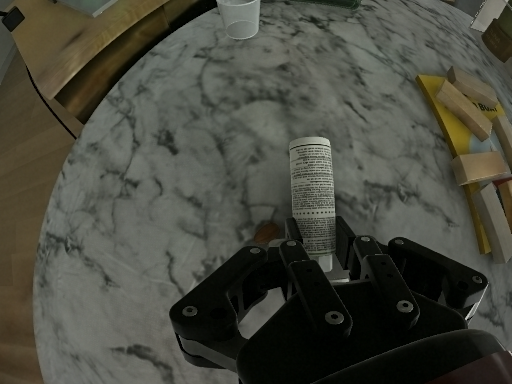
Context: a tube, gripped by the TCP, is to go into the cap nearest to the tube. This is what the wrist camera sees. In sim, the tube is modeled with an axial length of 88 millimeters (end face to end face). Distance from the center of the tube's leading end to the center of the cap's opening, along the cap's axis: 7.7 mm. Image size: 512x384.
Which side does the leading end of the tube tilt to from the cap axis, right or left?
Left
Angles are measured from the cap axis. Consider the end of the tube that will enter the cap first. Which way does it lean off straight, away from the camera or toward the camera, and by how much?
Away from the camera, 13°
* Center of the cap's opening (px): (329, 279)
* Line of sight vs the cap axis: 87 deg
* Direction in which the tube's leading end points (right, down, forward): [0.03, 0.99, -0.09]
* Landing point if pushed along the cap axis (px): (315, 280)
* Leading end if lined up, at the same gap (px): (328, 268)
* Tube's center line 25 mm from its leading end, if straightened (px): (313, 233)
